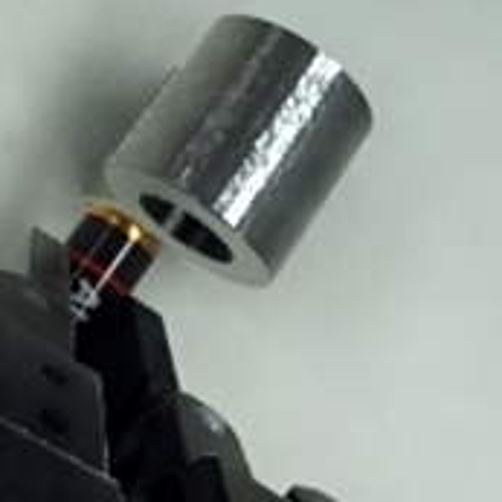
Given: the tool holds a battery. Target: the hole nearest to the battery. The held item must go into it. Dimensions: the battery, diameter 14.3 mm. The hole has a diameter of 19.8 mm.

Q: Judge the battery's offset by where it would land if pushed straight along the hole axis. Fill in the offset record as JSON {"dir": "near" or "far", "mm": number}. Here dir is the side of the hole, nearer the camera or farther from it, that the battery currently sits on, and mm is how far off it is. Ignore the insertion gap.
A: {"dir": "near", "mm": 4.4}
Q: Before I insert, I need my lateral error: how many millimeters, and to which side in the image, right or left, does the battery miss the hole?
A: 8.4 mm, left
